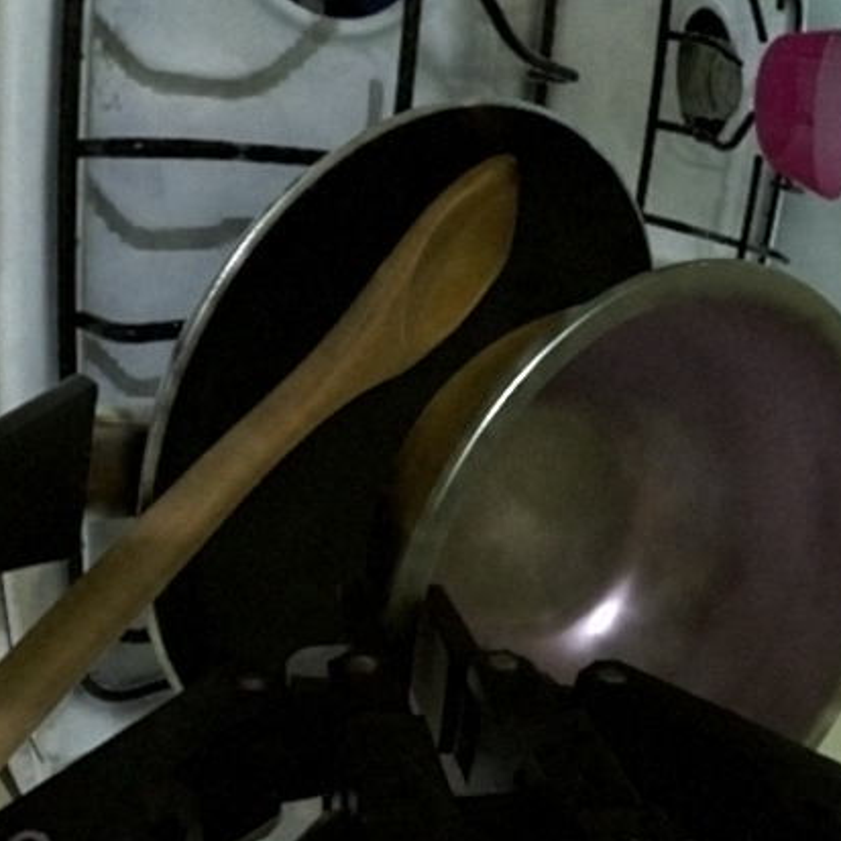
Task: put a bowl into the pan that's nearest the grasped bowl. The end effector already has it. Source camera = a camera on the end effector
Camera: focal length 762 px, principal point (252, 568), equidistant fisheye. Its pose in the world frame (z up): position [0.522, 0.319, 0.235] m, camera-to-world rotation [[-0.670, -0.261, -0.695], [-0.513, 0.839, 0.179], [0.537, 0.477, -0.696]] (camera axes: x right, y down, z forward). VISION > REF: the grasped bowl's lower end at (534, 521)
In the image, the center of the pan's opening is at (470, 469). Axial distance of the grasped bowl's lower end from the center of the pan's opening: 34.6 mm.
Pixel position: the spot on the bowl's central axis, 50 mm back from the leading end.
(619, 572)
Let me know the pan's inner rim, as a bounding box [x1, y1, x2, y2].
[148, 109, 655, 752]
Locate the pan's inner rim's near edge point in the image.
(203, 325)
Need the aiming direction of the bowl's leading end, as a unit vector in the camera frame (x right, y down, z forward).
[-0.18, -0.35, 0.92]
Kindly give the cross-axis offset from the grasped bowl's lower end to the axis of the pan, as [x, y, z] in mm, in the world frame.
[0.0, -4.7, 0.0]
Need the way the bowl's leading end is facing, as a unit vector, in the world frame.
[-0.43, -0.03, -0.90]
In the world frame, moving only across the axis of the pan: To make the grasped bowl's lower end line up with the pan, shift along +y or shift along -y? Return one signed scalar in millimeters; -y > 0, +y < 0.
4.7
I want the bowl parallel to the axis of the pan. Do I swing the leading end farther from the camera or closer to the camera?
closer
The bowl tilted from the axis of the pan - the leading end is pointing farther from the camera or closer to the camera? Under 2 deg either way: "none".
farther
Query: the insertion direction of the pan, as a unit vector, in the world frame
[0.00, 0.00, -1.00]
